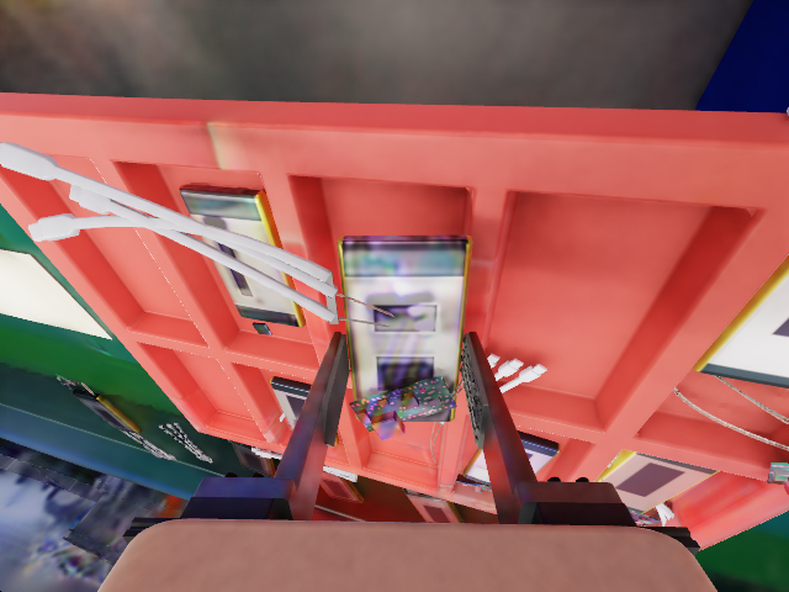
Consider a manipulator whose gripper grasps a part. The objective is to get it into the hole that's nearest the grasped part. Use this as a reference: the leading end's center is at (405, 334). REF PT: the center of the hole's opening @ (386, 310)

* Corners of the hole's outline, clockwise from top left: (287, 173), (475, 188), (450, 400), (339, 376)
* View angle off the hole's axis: 48°
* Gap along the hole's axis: 26.8 mm
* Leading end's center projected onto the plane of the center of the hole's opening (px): (416, 300)

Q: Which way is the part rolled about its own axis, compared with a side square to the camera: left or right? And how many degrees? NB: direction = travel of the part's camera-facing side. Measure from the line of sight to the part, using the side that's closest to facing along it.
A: 0°

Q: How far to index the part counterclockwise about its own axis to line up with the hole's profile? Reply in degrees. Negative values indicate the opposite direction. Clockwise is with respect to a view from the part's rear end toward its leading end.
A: 0

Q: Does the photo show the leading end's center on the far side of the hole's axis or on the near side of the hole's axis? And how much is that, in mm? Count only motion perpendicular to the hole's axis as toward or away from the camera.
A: Near side, 17.6 mm

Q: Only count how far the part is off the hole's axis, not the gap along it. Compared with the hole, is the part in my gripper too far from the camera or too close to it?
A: It's too close to the camera.

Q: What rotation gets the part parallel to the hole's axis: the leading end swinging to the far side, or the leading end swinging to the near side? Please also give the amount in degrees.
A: Near side, 15°
